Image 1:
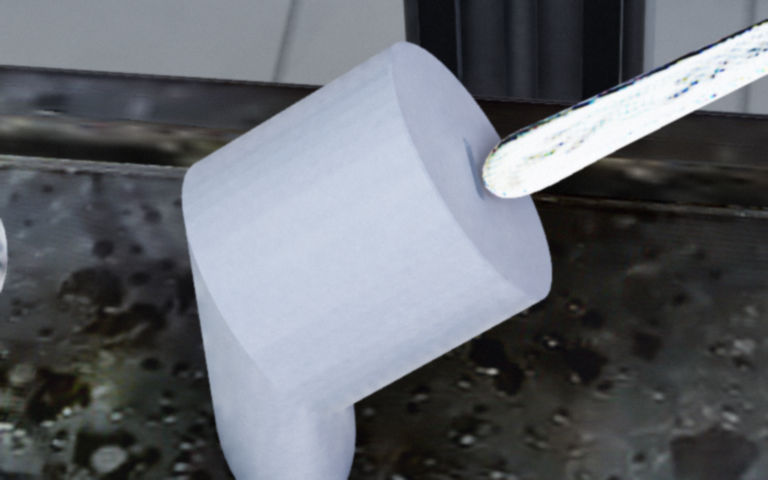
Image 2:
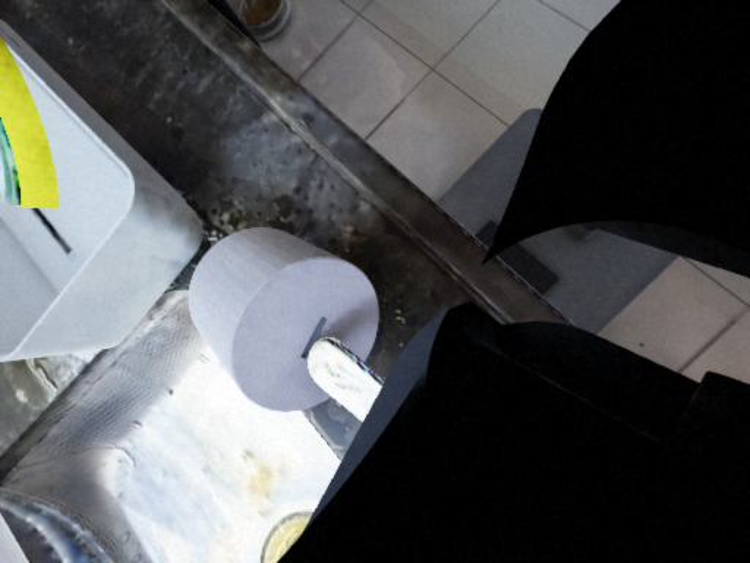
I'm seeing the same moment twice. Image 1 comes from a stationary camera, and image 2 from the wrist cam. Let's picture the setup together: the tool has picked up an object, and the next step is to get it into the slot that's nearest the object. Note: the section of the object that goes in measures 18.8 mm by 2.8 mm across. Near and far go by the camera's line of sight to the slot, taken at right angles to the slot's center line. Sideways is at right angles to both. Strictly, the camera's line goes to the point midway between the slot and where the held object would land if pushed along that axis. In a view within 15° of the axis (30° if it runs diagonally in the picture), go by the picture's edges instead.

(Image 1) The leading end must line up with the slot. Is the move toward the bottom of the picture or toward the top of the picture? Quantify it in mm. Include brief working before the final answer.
Leading end at [483, 181], slot at [473, 168]
Gap along the axis ≈ 1.2 mm
Pushed straight in, it lands at [479, 183]
Its miss has a component of 15.8 px toward the bottom of the picture
Scale that way ≈ 4.27 px/mm
Offset = 15.8 / 4.27 = 3.7 mm
Final answer: up, 3.7 mm
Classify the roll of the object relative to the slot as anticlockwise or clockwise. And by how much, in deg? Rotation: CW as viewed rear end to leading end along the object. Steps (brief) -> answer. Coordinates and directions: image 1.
Across its leading end, its midline runs from [480, 166] to [486, 195]
Matched to the slot, that would run from [480, 166] to [486, 196]
So it's rolled about 0°
Final answer: 0°
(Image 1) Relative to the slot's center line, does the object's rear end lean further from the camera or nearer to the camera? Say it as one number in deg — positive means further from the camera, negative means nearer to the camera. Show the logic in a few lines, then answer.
If it were straight, the object would be seen about 74° from end-on
It's seen about 76° from end-on
Its rear end leans 76 - 74 = 2° further from the camera, so its leading end points nearer to the camera
Final answer: +2
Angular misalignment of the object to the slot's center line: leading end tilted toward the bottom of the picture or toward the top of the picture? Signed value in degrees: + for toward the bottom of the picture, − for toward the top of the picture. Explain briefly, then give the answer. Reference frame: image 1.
Leading end at [483, 181]
50 mm back along its center line: [676, 91]
If it were straight, that would be at [666, 76]
The difference has a component of 17.5 px toward the bottom of the picture
At about 4.38 px/mm, that's 17.5 / 4.38 = 4.0 mm
Its rear end leans asin(4.0 / 50) = 5° that way, so its leading end points toward the top of the picture
Final answer: -5
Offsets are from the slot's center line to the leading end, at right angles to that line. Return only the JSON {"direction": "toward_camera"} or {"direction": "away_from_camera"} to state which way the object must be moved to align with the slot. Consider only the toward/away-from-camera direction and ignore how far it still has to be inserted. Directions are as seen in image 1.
{"direction": "away_from_camera"}
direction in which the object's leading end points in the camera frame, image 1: [-0.87, 0.41, 0.28]
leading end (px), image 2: [312, 348]
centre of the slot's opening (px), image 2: [314, 337]
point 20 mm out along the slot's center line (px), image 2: [339, 359]
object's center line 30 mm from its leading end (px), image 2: [356, 386]
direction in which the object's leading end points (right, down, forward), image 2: [-0.64, -0.35, 0.68]
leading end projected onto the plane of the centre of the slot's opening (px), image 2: [311, 347]
